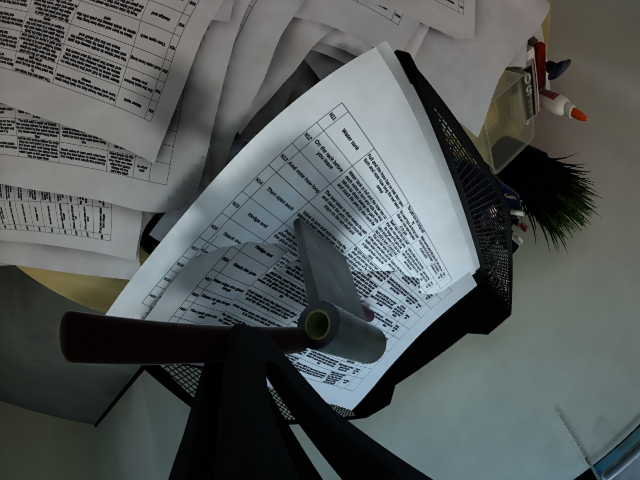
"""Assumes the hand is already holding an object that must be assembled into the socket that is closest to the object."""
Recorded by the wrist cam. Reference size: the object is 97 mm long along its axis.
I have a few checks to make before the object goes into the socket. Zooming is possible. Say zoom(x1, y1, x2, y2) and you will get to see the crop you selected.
zoom(260, 290, 360, 390)
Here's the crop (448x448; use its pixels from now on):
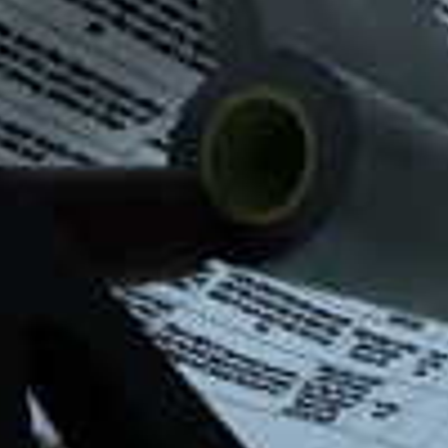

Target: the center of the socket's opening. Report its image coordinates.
(256, 154)

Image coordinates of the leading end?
(177, 221)

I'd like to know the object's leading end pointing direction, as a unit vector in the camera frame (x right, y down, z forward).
[0.46, 0.24, 0.85]

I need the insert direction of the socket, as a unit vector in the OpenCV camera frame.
[0.55, 0.45, 0.71]

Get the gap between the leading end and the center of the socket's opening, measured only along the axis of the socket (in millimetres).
1.1 mm

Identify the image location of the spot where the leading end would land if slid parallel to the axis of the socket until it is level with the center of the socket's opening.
(184, 224)

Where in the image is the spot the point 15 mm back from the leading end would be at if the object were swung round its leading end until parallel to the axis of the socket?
(78, 188)

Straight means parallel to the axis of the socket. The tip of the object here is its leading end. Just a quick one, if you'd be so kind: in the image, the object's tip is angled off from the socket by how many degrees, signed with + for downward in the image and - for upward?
-11°

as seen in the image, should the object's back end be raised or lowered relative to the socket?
it should be raised.

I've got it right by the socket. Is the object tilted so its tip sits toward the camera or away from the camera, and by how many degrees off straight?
Tip away from the camera, 10°

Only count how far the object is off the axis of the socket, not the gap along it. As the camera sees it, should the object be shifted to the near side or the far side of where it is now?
the near side

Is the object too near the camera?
No
